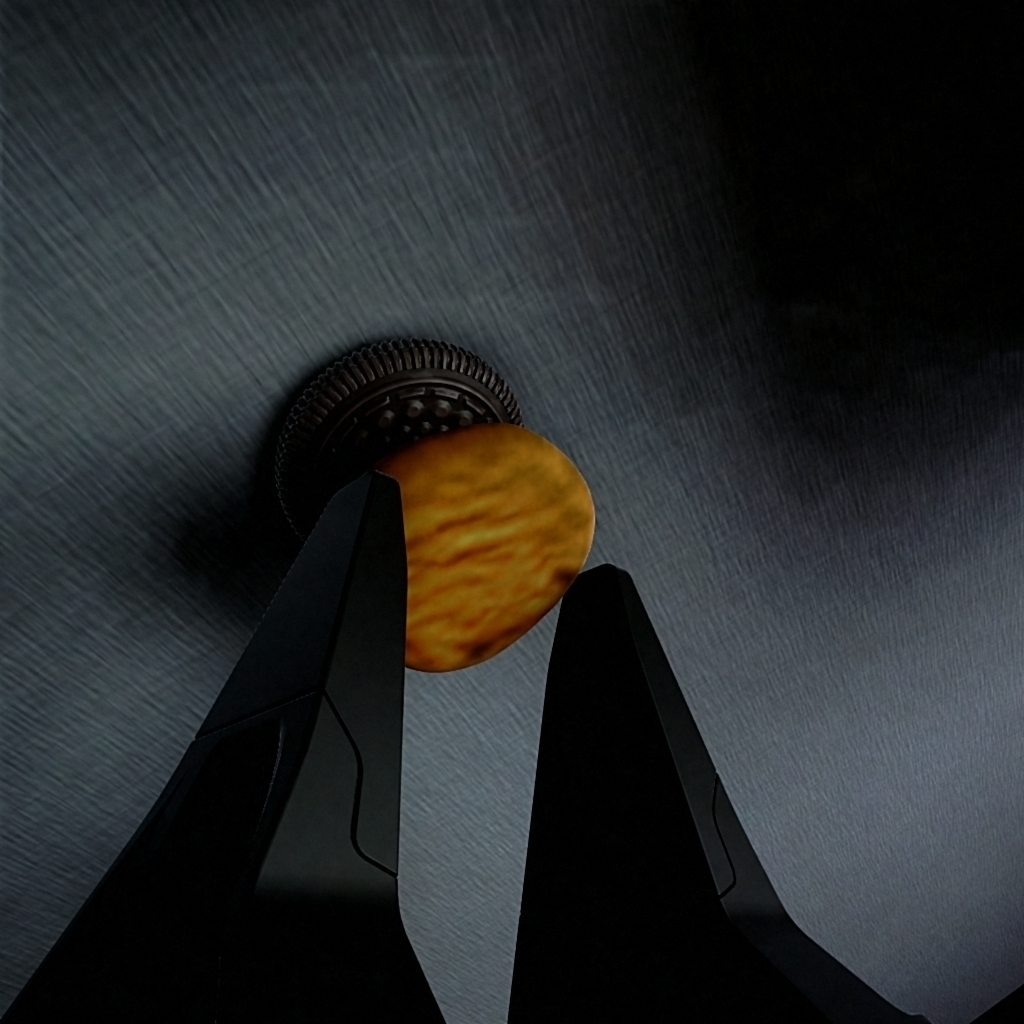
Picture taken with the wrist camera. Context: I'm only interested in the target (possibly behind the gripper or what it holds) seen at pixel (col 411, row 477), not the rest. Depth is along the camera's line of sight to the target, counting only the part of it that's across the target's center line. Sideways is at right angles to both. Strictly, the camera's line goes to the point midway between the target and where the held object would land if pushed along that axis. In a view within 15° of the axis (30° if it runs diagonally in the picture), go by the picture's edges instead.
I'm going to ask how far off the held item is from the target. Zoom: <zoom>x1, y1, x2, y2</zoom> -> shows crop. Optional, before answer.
<zoom>190, 330, 640, 780</zoom>
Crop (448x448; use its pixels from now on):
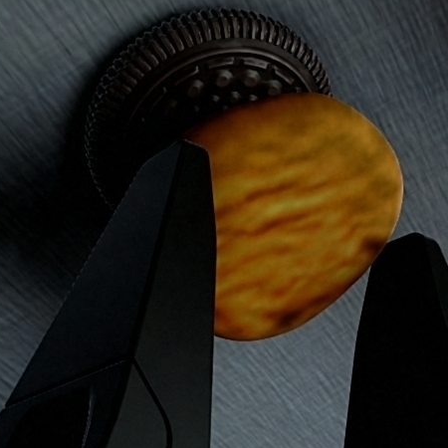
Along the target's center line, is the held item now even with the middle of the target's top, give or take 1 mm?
no
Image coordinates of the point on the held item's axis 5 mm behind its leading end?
(276, 230)
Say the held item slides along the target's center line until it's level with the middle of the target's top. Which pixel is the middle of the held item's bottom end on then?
(228, 156)
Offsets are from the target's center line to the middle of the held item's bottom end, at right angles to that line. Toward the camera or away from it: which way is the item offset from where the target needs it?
Away
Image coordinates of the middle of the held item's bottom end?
(264, 212)
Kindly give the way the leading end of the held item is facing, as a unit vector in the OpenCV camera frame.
[-0.42, -0.52, 0.75]
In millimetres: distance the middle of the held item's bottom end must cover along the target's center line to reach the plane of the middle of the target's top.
17.1 mm
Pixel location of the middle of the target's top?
(220, 147)
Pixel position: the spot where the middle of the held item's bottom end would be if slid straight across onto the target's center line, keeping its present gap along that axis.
(255, 202)
